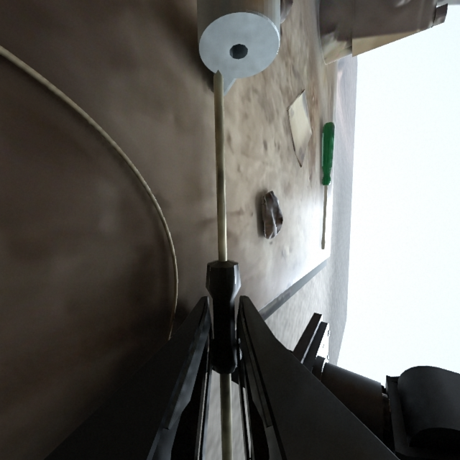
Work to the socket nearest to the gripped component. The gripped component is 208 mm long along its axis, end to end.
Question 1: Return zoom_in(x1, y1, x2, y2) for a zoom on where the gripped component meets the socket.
zoom_in(140, 30, 250, 140)
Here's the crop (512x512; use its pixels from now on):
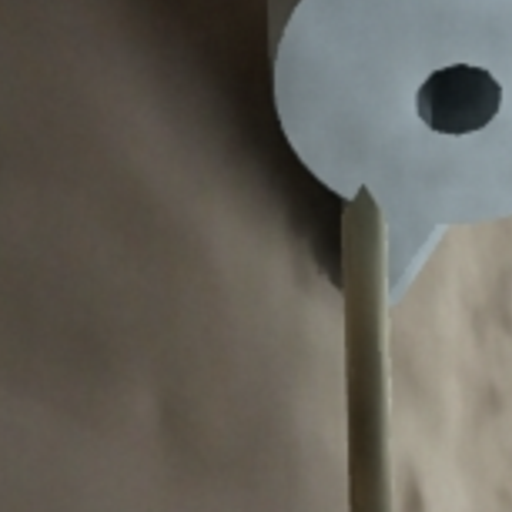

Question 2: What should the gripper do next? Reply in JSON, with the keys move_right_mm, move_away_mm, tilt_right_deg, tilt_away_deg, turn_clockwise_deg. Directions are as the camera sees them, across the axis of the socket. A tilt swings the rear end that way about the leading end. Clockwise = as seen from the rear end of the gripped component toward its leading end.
{"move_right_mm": 8.2, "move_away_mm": -1.7, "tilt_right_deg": 0, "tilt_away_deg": -1, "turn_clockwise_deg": 0}
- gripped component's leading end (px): (363,182)
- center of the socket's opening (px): (458,101)
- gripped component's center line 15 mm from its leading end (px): (367,367)
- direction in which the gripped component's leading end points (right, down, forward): [-0.02, -0.99, -0.11]
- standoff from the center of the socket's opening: 0.51 cm
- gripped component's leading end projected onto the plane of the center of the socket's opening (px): (362,119)
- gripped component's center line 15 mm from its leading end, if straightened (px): (367,365)
